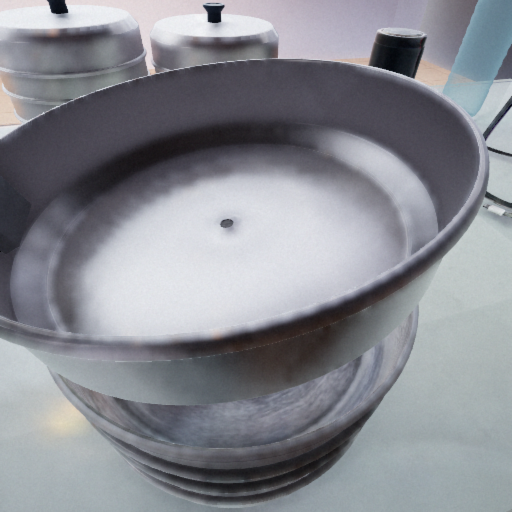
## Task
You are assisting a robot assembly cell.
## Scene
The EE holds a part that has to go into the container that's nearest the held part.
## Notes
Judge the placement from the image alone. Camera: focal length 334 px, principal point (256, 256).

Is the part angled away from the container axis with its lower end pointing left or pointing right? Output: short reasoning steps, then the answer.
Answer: Lower end at (227, 226)
30 mm back along its center line: (213, 158)
If it were straight, that would be at (224, 157)
The difference has a component of 10.9 px left
At about 2.97 px/mm, that's 10.9 / 2.97 = 3.7 mm
Its rear end leans asin(3.7 / 30) = 7° that way, so its lower end points right
=> right
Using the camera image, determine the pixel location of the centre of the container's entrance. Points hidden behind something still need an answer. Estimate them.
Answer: (233, 258)
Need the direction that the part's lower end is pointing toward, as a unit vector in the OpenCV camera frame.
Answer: [0.10, 0.71, 0.69]
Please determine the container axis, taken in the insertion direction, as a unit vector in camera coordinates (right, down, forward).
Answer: [-0.02, 0.72, 0.69]
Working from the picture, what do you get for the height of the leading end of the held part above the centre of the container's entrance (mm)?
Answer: 18.4 mm
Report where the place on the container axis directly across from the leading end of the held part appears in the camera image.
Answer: (232, 226)
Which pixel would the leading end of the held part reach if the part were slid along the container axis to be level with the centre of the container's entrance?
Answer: (228, 259)
